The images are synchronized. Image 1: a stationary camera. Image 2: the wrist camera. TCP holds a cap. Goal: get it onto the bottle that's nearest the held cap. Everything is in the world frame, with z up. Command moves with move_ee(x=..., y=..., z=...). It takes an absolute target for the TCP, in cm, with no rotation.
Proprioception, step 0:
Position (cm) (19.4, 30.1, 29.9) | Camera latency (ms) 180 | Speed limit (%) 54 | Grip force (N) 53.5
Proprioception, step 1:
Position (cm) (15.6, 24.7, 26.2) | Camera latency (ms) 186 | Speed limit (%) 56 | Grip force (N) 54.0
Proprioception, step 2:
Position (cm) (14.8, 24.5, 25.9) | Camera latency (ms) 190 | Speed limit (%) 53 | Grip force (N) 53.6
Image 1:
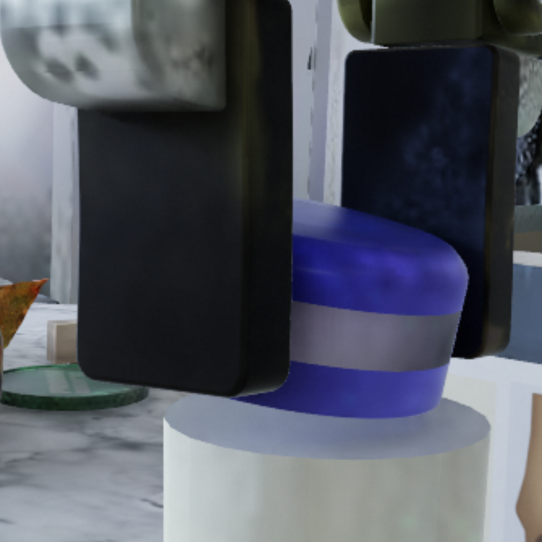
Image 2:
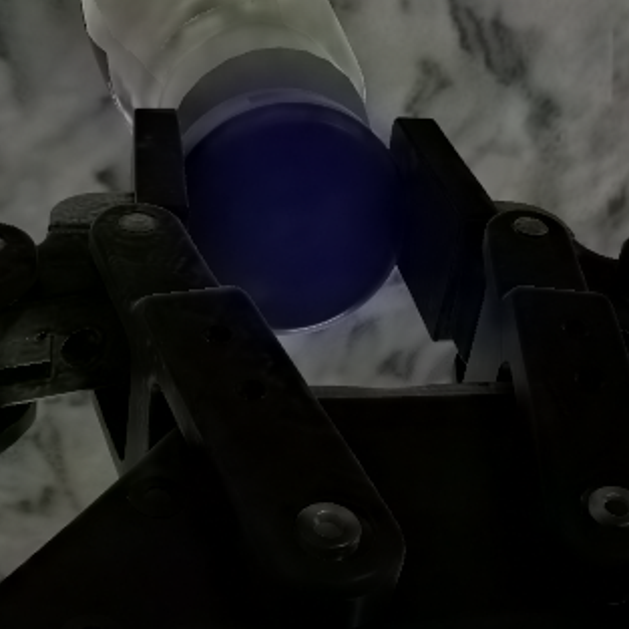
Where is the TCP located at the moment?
(14.8, 24.5, 25.9)
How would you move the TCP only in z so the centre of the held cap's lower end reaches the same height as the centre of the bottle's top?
move_ee(x=14.8, y=24.5, z=25.5)
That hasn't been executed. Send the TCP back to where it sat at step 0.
move_ee(x=19.4, y=30.1, z=29.9)
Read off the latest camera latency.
190 ms
